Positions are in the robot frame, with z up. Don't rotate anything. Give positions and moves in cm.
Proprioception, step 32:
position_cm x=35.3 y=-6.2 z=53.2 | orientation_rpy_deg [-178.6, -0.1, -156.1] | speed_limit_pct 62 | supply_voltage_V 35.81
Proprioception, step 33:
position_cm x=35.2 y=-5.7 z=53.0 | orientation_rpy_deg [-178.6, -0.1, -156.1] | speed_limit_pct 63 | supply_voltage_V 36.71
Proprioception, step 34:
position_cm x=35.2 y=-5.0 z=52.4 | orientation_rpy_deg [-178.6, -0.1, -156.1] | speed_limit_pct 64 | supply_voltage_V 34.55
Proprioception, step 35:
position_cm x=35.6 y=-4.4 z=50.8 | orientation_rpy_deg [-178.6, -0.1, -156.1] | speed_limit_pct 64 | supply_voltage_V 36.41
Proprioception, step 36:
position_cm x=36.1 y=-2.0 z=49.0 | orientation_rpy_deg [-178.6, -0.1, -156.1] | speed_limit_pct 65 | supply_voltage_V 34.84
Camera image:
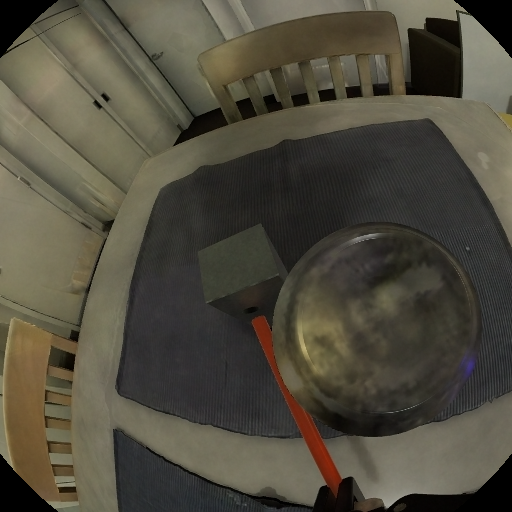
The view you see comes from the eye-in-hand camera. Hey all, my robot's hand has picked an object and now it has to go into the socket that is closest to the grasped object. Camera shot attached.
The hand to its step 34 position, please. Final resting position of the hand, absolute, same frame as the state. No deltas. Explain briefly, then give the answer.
Now at x=36.1 y=-2.0 z=49.0
Move by x=-0.9 y=-3.0 z=3.4
x: 36.1 - 0.9 = 35.2
y: -2.0 - 3.0 = -5.0
z: 49.0 + 3.4 = 52.4
So: x=35.2 y=-5.0 z=52.4
